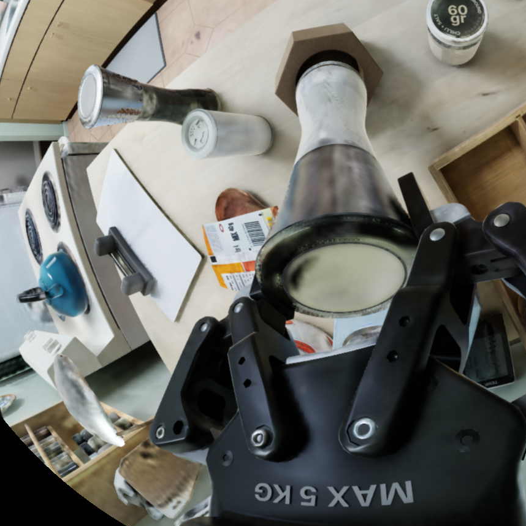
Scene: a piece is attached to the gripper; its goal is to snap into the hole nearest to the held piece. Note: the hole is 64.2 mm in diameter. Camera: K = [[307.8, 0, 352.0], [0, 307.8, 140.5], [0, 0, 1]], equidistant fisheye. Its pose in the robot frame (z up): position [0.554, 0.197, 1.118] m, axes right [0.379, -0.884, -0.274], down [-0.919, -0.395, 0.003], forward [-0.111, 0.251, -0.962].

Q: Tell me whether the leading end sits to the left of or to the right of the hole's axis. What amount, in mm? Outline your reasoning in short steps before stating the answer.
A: Leading end at (331, 95), hole at (330, 82)
Gap along the axis ≈ 16.6 mm
Pushed straight in, it lands at (328, 88)
Its miss has a component of 3.7 px left
Scale that way ≈ 1.08 px/mm
Offset = 3.7 / 1.08 = 3.4 mm
Final answer: 3.4 mm left
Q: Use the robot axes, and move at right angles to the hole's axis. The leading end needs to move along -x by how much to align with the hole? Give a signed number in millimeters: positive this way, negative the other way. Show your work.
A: Move right ≈ 3.4 mm, along [0.70, -0.67, -0.26]
Move to the far side ≈ -4.4 mm, along [-0.64, -0.43, -0.63]
x: 3.4 × 0.7 + -4.4 × -0.64 = 5.2 mm
Final answer: -5.2
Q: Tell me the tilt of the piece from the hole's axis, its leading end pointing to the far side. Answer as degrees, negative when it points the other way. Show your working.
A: If it were straight, the piece would be seen about 26° from end-on
It's seen about 20° from end-on
Its back end leans 26 - 20 = 6° to the near side, so its leading end points to the far side
Final answer: 6
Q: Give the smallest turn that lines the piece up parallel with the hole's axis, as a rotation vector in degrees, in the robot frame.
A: [8, -2, 2]
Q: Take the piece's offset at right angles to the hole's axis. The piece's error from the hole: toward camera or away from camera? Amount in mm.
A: Away from camera, 4.4 mm.
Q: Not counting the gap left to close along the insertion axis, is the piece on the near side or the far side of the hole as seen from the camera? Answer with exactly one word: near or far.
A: far
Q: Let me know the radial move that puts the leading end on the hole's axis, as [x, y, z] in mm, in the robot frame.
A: [5.2, -0.4, 1.9]
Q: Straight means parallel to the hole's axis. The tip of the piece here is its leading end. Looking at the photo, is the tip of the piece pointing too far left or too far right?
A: It's pointing too far right.
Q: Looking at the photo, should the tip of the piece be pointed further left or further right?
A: It should be pointed further left.
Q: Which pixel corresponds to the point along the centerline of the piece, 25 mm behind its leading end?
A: (331, 106)
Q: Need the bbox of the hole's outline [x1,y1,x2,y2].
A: [295, 49, 363, 113]
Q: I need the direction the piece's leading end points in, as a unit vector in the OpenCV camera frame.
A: [-0.08, -0.48, 0.87]
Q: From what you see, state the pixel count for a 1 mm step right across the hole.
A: 1.1
